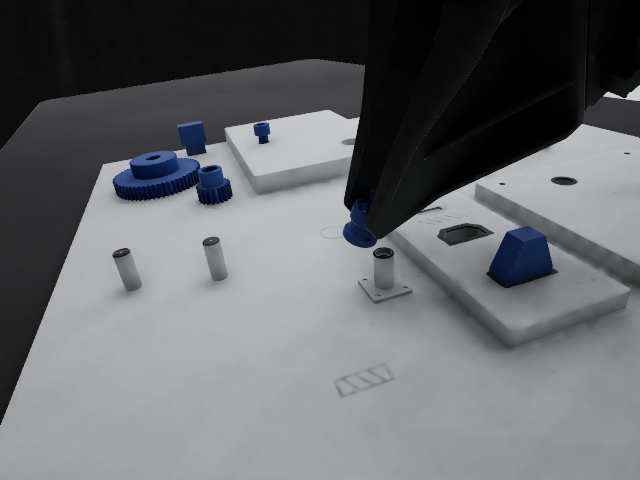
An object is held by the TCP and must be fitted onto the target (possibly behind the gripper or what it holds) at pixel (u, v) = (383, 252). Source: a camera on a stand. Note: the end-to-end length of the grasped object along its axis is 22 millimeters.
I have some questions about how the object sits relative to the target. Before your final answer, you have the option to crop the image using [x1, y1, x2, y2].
[300, 180, 420, 300]
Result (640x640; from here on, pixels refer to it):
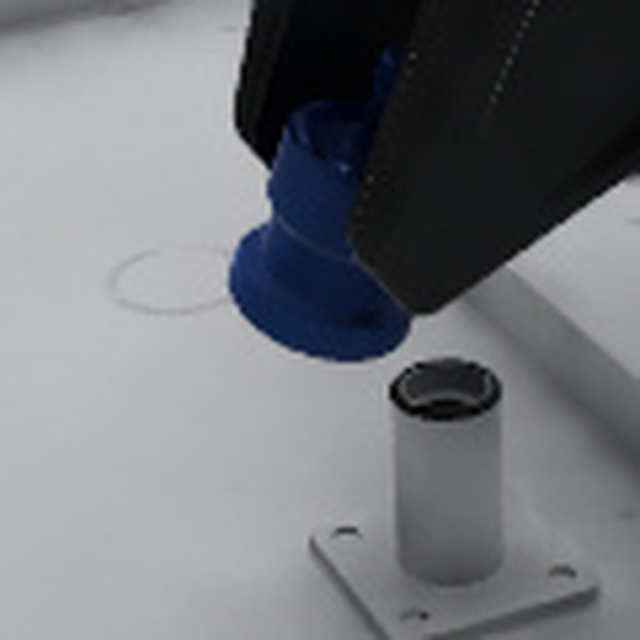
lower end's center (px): [316, 306]
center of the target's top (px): [445, 385]
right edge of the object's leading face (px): [406, 329]
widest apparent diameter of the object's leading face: 189 px
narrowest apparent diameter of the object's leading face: 102 px
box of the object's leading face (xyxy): [225, 250, 407, 366]
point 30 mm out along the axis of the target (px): [433, 8]
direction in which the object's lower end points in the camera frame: [-0.24, 0.79, 0.57]
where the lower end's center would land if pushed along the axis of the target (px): [320, 368]

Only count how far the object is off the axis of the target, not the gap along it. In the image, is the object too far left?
Yes

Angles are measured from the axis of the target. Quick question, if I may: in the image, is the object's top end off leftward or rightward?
It is off 20° rightward.

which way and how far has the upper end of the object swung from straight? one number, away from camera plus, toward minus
-6°

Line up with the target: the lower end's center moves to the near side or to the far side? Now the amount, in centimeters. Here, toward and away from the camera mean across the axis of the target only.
near side, 0.3 cm

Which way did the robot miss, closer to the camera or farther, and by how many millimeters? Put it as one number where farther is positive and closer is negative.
+3 mm
